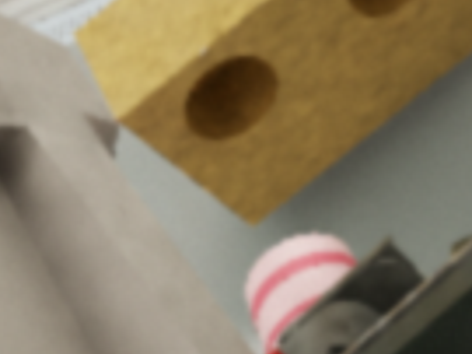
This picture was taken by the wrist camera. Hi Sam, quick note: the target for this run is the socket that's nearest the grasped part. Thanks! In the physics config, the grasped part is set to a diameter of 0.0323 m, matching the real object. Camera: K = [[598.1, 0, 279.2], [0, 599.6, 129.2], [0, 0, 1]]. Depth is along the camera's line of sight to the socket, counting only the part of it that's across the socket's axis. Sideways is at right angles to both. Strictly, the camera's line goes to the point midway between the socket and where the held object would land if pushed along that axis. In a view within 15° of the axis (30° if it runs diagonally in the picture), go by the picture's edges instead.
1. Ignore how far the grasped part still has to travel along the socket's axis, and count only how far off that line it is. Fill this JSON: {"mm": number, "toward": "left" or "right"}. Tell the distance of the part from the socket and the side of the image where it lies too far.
{"mm": 14, "toward": "left"}
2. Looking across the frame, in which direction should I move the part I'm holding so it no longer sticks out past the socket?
To the right.
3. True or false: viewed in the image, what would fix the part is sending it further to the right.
True
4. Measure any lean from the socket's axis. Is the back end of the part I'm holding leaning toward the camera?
Yes.
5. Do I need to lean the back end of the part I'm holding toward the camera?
No.
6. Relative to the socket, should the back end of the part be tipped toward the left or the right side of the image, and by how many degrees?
Toward the right side, 5 degrees
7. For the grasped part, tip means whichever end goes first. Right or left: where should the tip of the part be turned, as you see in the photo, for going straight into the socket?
left
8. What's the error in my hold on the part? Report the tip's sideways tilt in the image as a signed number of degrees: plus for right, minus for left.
5°
